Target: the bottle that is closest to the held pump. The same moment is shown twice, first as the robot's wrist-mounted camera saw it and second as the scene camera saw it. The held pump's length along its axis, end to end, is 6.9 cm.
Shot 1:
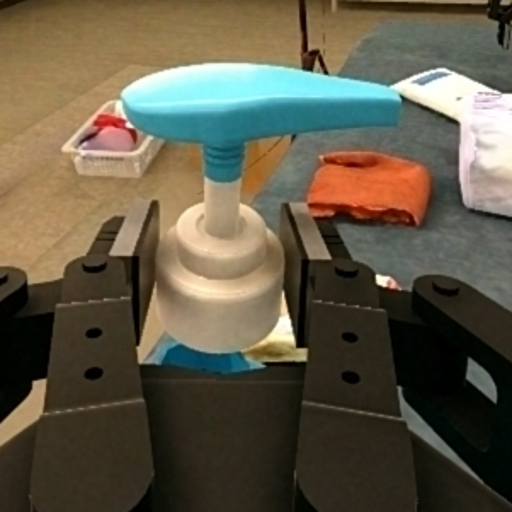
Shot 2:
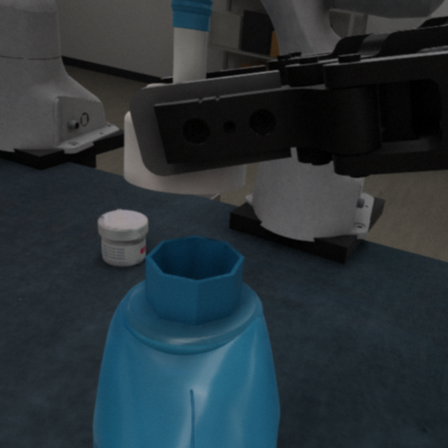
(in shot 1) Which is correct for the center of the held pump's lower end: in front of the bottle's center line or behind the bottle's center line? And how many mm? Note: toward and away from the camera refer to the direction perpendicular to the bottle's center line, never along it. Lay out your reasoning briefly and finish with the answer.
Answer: Shot 1: lower end at (218, 301), bottle at (199, 371)
Shot 2: lower end at (186, 178), bottle at (196, 257)
Let g be the gap along the axis, d the offset away from shot 1's camera, and s the offset to the right in shot 1
s ≈ 8.6 mm
In shot 1 it looks 16.6 mm out along the axis: 0.63 g + 0.78 d - 0.03 s = 16.6
In shot 2 it looks 24.0 mm out along the axis: 0.87 g - 0.06 d + 0.49 s = 24.0
Solving: g = 23.0 mm, d = 3.1 mm
Final answer: Behind, 3.1 mm
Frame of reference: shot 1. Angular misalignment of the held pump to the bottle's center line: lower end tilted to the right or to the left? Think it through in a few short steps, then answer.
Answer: Lower end at (218, 301)
50 mm back along its center line: (223, 147)
If it were straight, that would be at (197, 149)
The difference has a component of 25.7 px to the right
At about 4.08 px/mm, that's 25.7 / 4.08 = 6.3 mm
Its rear end leans asin(6.3 / 50) = 7° that way, so its lower end points to the left
Final answer: Left
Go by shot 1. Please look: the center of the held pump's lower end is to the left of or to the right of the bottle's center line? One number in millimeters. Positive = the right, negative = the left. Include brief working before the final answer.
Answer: Lower end at (218, 301), bottle at (199, 371)
Gap along the axis ≈ 23.0 mm
Pushed straight on, it lands at (226, 357)
Its miss has a component of 28.9 px to the right
Scale that way ≈ 3.35 px/mm
Offset = 28.9 / 3.35 = 8.6 mm
Final answer: 8.6
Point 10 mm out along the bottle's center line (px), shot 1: (195, 348)
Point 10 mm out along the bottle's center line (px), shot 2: (197, 228)
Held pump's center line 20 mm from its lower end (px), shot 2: (188, 112)
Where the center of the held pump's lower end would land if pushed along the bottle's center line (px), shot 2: (184, 244)
